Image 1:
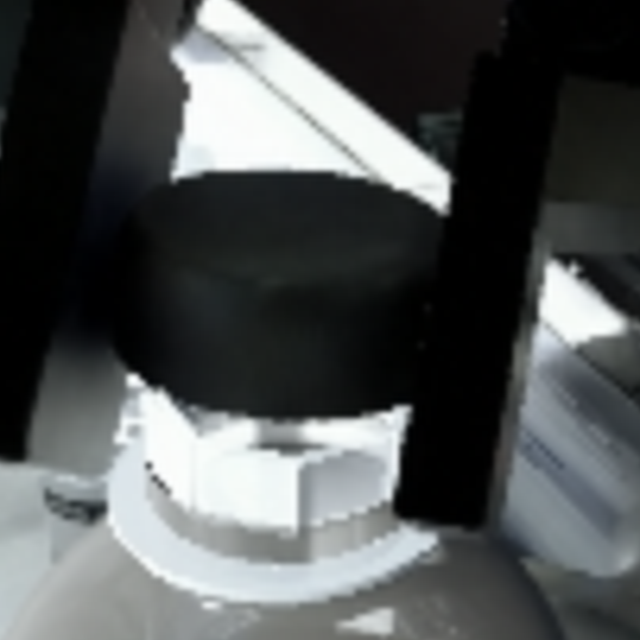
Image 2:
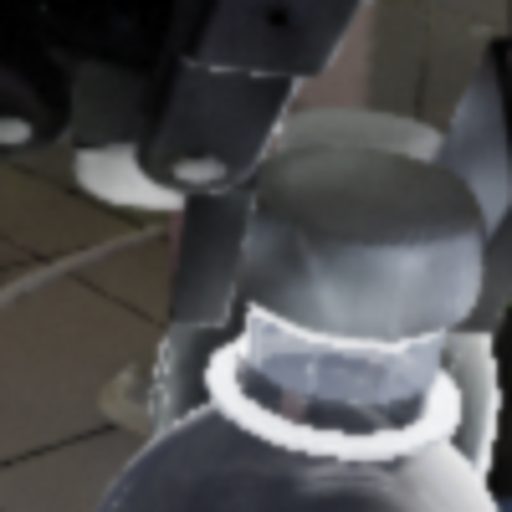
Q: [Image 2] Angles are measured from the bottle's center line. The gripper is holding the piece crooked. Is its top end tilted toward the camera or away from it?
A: toward

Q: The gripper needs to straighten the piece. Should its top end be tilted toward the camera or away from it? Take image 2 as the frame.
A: away

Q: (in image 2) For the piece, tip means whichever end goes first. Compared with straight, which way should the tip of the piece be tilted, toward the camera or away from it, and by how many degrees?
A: Toward the camera, 6°
